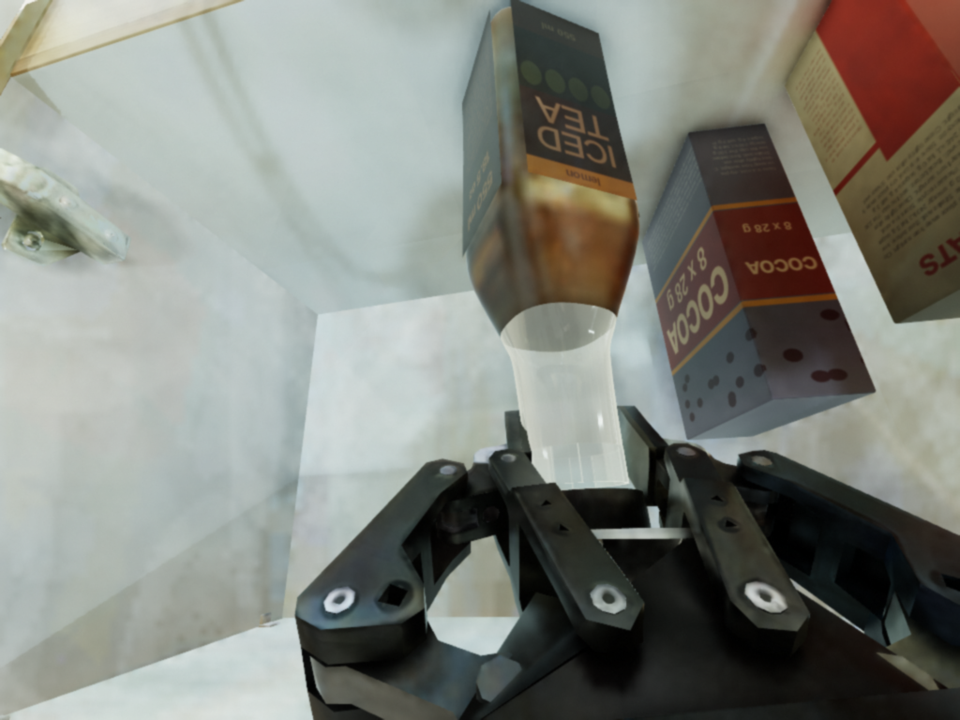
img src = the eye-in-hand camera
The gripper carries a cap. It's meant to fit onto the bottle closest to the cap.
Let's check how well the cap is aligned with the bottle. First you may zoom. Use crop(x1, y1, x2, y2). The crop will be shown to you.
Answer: crop(440, 390, 670, 620)
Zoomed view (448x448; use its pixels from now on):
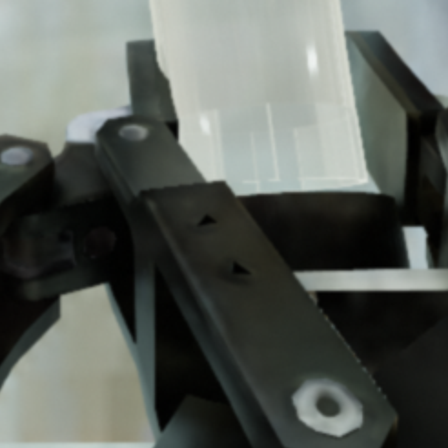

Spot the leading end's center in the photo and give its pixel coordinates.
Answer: [278, 207]

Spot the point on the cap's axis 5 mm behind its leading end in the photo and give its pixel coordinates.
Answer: [282, 236]

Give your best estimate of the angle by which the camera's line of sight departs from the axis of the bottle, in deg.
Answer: 87 degrees

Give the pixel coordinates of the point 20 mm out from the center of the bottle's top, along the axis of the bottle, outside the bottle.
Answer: [281, 309]

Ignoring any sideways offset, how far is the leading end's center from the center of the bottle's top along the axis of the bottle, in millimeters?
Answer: 3.3 mm

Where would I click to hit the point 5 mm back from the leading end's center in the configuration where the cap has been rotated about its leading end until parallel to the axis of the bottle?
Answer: [282, 236]

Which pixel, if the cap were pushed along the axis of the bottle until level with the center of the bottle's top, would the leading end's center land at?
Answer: [276, 188]

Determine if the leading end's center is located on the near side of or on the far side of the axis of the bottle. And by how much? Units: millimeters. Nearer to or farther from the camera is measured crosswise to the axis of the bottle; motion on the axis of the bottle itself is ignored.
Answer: Unclear from this view: somewhere between 2.0 mm to the near side and 21.0 mm to the far side. A closer look or another angle would help.

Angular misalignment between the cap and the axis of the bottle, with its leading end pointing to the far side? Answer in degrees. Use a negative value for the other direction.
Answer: 4

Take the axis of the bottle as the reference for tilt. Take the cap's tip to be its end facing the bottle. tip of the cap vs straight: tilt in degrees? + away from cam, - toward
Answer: +4°
